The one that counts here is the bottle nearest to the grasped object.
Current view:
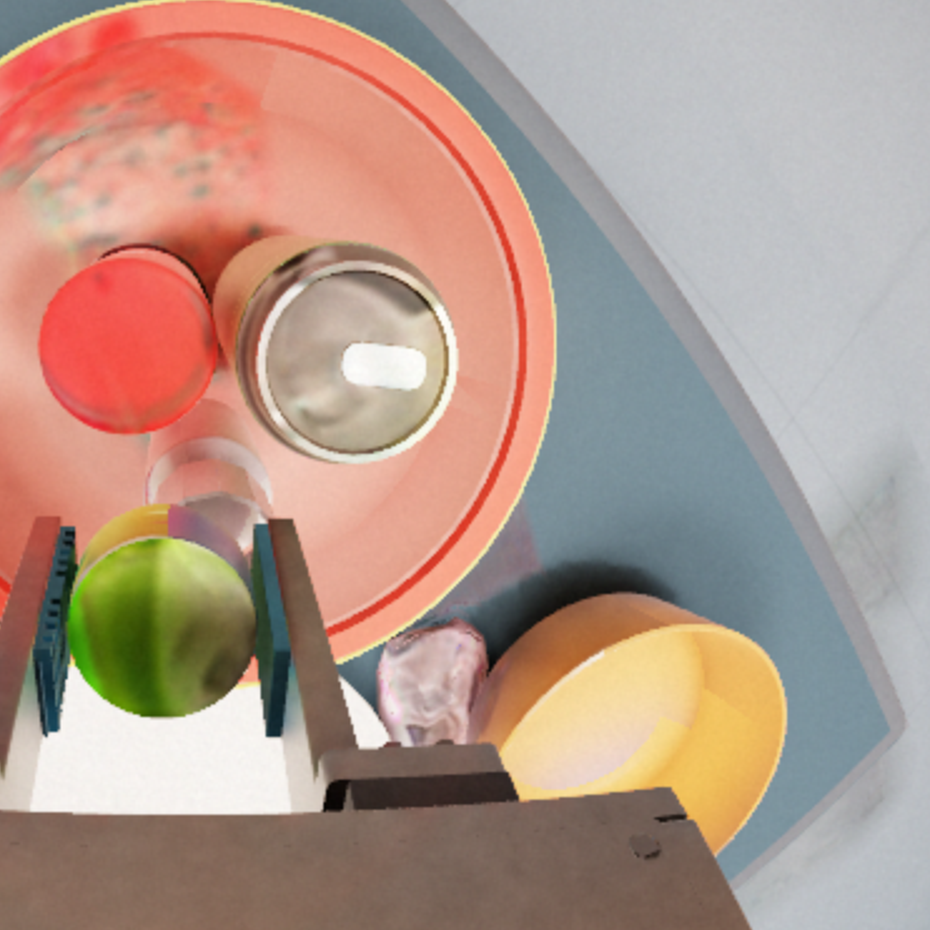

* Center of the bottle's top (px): (215, 556)
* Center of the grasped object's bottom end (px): (163, 591)
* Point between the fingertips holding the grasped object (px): (164, 562)
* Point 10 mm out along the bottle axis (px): (217, 571)
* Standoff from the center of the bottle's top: 22 mm
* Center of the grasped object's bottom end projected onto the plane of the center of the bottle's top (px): (164, 556)

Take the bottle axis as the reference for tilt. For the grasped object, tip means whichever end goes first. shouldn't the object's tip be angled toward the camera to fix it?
yes

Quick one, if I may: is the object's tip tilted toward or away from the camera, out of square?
Away

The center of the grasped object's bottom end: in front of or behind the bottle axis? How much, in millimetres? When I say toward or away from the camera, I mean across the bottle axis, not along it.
In front, 1 mm

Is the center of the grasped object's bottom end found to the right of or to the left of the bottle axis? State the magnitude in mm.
Left, 13 mm

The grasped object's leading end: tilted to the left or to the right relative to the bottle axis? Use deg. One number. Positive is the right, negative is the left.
-0.7
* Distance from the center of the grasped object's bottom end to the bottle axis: 13 mm
